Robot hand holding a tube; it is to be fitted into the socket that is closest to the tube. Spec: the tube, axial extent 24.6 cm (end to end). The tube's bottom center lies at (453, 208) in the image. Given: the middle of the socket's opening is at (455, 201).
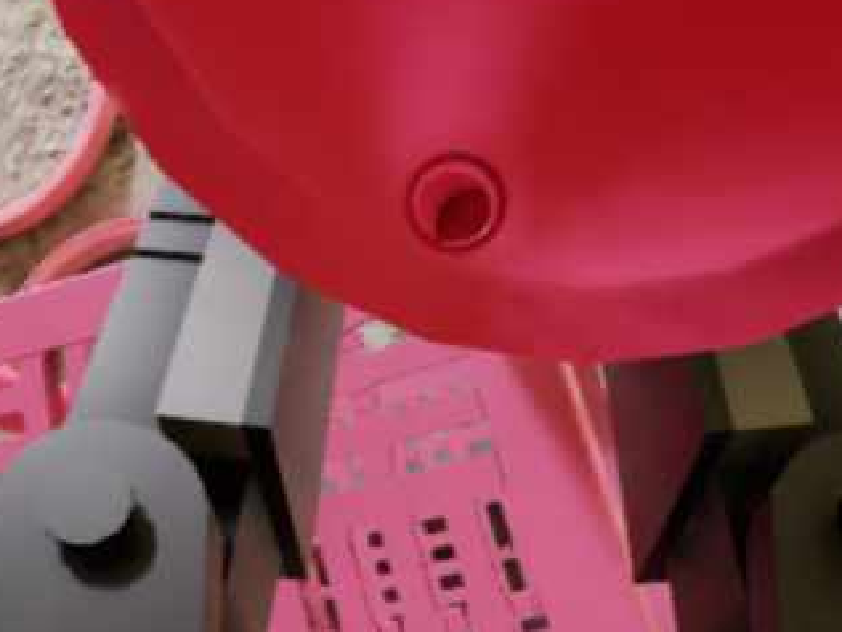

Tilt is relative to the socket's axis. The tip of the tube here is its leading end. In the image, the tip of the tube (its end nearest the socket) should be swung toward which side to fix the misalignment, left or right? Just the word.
right

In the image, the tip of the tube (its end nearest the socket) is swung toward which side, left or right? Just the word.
left

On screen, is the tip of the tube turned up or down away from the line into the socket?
up

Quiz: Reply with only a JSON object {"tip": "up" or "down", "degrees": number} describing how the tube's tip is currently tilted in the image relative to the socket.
{"tip": "up", "degrees": 14}

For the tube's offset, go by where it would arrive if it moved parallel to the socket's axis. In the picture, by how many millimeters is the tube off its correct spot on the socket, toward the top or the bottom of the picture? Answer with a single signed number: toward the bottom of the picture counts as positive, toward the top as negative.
+4.0 mm

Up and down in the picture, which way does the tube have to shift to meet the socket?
Up

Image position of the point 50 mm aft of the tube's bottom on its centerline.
(457, 195)

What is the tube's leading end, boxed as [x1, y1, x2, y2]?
[415, 171, 491, 245]

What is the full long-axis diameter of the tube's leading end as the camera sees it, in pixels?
75 px

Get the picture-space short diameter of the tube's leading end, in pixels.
74 px

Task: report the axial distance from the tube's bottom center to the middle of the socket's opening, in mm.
6.8 mm

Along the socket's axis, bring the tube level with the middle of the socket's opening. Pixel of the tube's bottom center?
(459, 216)
